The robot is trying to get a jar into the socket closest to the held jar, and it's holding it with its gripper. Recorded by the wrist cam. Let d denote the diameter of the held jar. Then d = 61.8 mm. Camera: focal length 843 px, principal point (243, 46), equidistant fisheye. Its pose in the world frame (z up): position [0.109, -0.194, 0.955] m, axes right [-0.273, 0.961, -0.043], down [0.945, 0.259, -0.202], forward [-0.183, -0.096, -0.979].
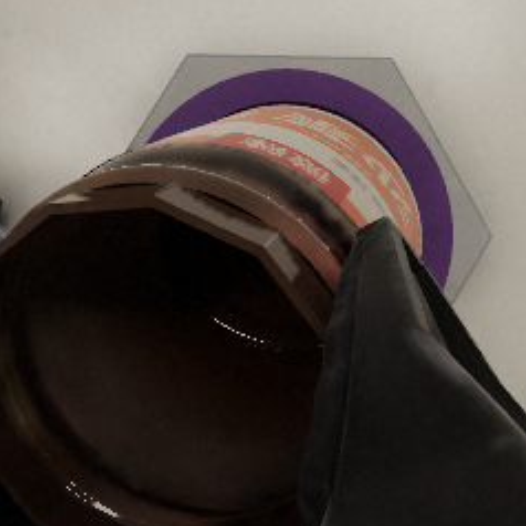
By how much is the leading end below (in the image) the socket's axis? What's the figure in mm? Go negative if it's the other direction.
0
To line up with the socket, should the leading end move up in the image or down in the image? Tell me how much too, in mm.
0 mm
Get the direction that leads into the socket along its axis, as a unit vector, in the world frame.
[0.00, 0.00, -1.00]
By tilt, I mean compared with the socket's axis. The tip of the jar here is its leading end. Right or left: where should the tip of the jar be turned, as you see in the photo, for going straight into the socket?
left
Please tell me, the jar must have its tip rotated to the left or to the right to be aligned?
To the left.
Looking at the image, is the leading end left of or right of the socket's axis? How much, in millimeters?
right, 1 mm
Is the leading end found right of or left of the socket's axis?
right
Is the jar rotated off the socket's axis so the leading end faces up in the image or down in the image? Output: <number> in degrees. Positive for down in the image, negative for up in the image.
-12
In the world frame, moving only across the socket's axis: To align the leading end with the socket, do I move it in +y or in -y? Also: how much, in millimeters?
-y, 1 mm
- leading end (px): (289, 235)
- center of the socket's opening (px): (285, 235)
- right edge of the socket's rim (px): (420, 233)
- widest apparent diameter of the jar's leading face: 249 px
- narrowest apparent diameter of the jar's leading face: 236 px
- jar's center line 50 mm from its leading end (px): (232, 299)
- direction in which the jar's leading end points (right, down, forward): [0.25, -0.01, 0.97]
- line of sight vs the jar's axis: 18°
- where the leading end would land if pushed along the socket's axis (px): (289, 235)
